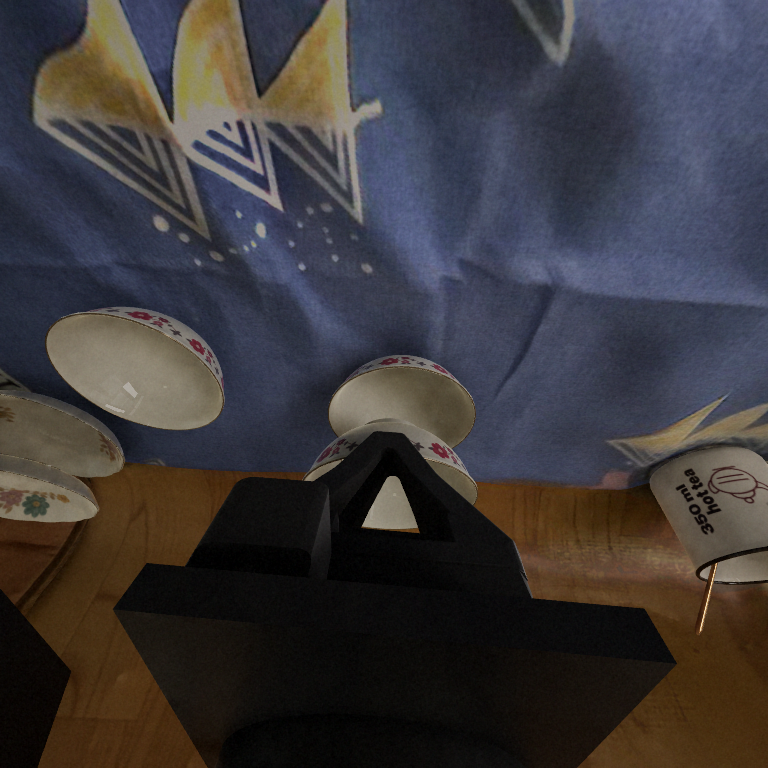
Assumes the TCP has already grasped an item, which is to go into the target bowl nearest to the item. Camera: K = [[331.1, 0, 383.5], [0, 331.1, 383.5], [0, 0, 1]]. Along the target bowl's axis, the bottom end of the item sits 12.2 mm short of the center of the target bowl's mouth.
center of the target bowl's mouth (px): [400, 421]
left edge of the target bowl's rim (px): [330, 419]
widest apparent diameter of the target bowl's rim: 142 px
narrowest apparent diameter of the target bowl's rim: 91 px
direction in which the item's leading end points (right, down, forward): [0.03, -0.74, 0.67]
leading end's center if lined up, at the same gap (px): [400, 437]
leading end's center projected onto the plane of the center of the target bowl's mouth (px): [390, 421]
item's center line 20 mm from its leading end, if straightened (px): [389, 466]

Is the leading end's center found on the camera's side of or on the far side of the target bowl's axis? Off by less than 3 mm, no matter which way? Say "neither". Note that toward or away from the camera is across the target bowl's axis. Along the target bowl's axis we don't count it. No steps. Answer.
neither

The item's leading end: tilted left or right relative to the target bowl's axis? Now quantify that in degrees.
0°

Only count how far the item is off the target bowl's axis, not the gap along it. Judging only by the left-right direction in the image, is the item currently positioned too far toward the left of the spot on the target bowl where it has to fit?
Yes

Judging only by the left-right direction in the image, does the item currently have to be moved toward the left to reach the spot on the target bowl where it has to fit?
No

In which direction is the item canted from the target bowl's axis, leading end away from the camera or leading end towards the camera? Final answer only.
towards

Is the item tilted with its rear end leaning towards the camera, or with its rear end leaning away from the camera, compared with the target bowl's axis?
away
